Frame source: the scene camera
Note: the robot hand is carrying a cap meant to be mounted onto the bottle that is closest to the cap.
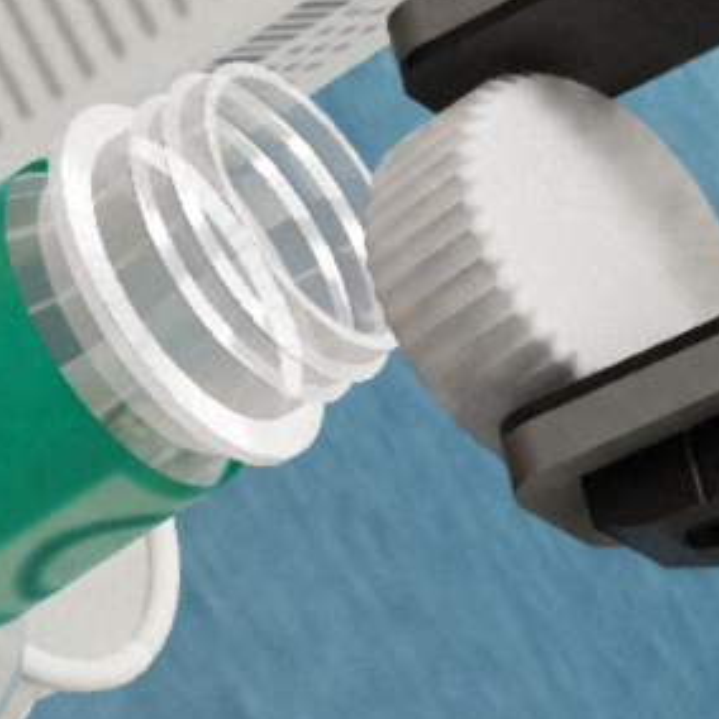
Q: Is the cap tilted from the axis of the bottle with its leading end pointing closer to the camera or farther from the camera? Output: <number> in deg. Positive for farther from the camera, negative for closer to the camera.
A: 11.2
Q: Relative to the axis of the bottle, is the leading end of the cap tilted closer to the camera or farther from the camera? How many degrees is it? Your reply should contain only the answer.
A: 11.2° farther
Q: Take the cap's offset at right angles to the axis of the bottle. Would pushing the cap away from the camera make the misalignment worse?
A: Yes
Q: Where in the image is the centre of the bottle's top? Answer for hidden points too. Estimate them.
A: (312, 204)
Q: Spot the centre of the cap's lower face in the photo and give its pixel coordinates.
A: (508, 310)
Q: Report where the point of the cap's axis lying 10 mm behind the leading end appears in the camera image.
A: (584, 259)
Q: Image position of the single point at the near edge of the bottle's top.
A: (252, 239)
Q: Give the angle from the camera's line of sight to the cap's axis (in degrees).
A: 55.8
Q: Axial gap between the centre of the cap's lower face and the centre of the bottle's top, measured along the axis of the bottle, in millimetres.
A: 9.4 mm
